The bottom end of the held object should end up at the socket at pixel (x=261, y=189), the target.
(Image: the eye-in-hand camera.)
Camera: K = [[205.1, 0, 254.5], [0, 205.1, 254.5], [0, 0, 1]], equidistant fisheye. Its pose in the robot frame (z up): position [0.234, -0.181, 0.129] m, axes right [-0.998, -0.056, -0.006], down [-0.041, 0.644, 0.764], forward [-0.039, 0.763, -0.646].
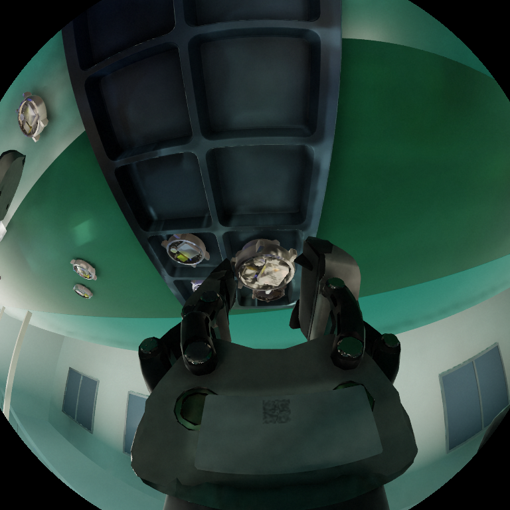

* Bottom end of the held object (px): (264, 262)
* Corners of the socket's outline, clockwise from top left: (204, 149), (314, 145), (304, 224), (220, 227)
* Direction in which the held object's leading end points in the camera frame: [0.00, -0.72, 0.69]
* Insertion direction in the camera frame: [0.01, -0.76, 0.65]
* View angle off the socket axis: 32°
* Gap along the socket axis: 33.3 mm
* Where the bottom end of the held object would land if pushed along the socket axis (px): (263, 227)
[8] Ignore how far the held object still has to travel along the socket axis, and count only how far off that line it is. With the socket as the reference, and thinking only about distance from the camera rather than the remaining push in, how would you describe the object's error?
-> Further from the camera than the target
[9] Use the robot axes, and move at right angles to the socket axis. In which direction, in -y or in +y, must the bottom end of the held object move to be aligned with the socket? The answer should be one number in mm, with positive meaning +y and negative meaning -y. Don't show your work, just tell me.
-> -32.7
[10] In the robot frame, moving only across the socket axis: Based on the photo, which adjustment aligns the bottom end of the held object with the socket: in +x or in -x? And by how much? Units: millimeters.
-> +x, 4.2 mm
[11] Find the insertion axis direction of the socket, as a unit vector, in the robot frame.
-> [0.00, 0.00, -1.00]
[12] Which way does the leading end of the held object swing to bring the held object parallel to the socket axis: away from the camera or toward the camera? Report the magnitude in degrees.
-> Toward, 3°
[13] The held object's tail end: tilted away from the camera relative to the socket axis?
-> No
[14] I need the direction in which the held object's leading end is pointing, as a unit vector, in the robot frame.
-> [0.00, 0.06, -1.00]
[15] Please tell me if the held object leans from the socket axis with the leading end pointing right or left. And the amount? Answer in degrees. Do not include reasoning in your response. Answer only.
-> Left, 1°
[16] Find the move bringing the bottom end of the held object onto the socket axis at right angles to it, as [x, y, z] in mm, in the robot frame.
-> [4.2, -32.7, 0.0]
